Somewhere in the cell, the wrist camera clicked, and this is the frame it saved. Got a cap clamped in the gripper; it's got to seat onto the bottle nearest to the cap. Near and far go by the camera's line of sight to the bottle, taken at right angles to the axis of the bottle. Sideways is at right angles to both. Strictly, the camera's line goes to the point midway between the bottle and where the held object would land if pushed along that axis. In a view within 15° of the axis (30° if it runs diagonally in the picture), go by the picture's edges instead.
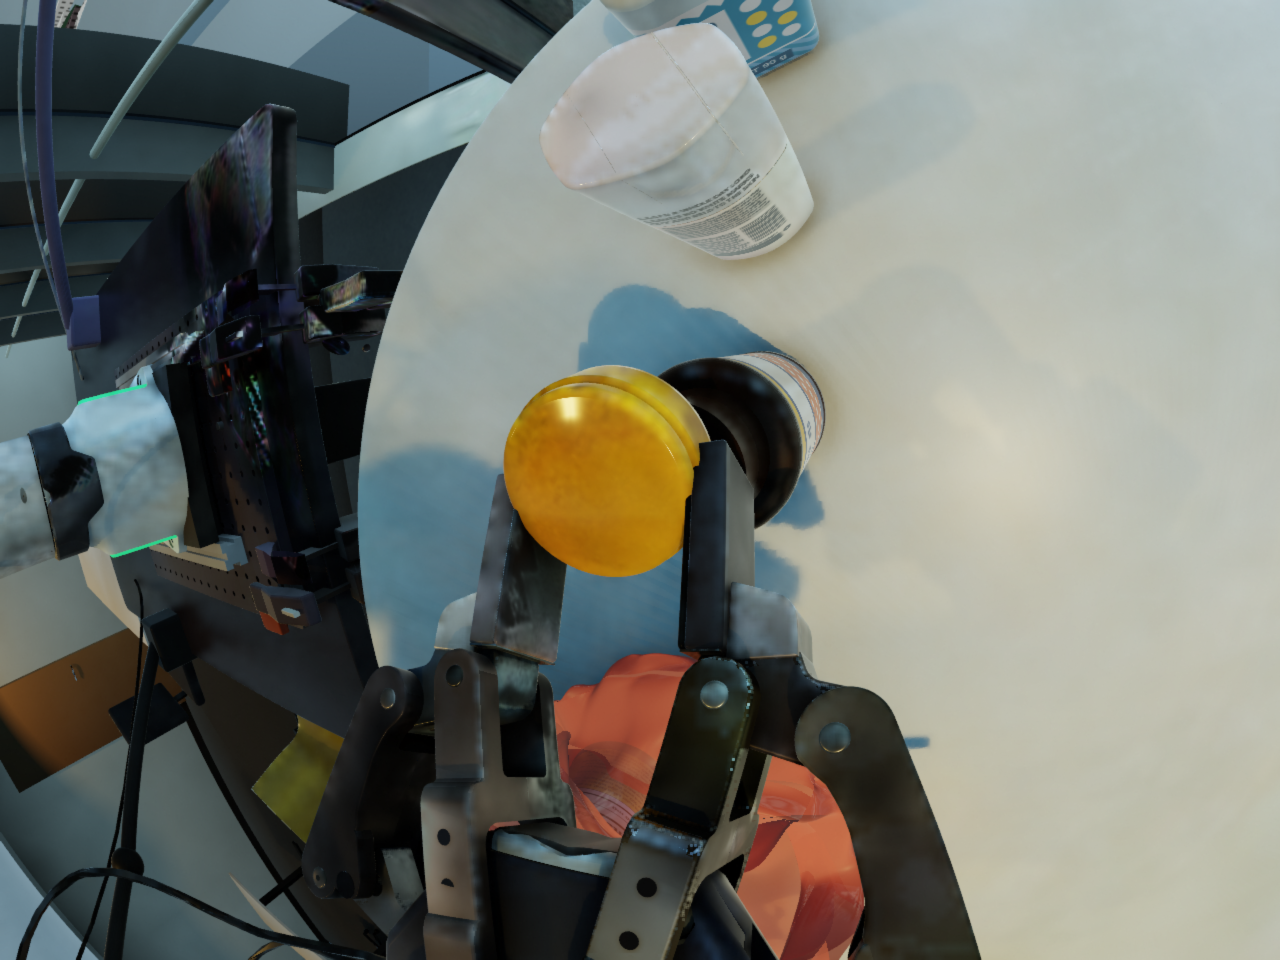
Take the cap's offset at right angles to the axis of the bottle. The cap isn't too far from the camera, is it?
Yes, it is.
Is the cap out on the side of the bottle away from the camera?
Yes
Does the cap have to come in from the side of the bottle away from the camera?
Yes
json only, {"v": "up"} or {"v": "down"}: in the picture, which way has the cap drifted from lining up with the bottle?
{"v": "up"}
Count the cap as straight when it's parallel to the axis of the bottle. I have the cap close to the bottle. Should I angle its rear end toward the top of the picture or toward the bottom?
Top
